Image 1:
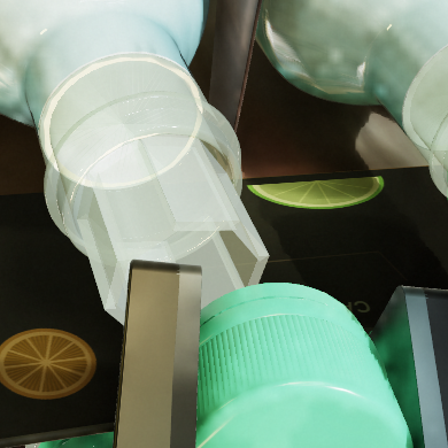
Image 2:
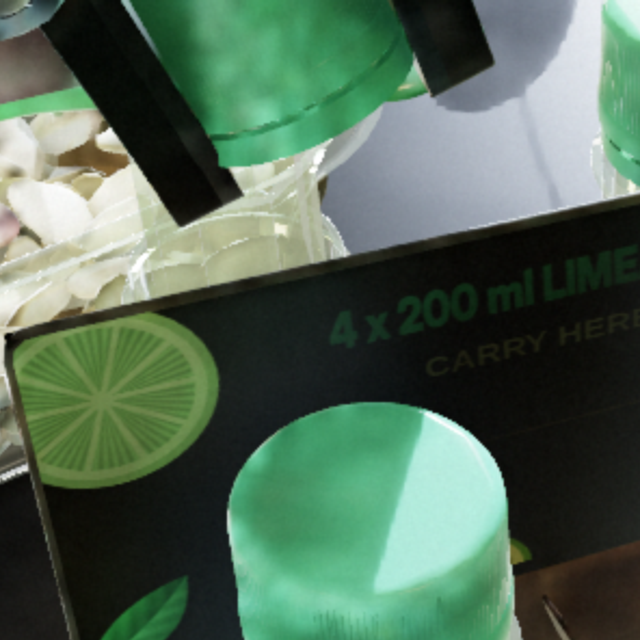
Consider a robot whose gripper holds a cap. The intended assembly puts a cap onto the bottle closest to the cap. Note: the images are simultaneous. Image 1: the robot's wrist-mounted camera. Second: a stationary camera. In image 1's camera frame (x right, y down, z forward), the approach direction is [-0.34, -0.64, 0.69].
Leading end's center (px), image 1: (269, 372)
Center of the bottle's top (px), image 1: (188, 282)
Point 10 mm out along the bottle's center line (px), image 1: (214, 346)
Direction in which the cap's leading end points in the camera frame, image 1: [-0.11, -0.39, 0.91]
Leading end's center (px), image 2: (304, 98)
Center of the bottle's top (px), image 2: (220, 154)
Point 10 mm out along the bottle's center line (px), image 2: (208, 77)
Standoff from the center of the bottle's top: 9.7 mm
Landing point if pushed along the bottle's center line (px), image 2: (313, 174)
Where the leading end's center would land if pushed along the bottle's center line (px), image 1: (242, 313)
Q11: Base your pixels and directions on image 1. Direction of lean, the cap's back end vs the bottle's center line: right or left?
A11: Left
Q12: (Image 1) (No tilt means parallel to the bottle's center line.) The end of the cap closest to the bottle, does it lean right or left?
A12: It leans right.
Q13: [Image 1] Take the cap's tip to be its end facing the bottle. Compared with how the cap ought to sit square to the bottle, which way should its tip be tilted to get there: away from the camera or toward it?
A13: Toward it
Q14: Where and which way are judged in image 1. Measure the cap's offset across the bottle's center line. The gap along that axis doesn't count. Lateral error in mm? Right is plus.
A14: 4.5 mm
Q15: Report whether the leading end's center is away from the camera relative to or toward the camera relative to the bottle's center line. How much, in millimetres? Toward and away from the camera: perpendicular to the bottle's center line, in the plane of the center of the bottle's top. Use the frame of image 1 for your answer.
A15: Away, 9.6 mm
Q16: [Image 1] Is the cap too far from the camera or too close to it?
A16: Too far from the camera, by 9.6 mm.
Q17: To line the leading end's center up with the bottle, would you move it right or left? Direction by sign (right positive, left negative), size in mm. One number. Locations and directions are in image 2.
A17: -9.3
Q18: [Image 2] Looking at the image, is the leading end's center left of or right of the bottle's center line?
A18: Right
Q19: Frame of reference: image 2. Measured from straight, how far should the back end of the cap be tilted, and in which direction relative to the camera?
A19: 13.5°, toward the camera
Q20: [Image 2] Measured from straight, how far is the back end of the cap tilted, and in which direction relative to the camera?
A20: 13.5°, away from the camera
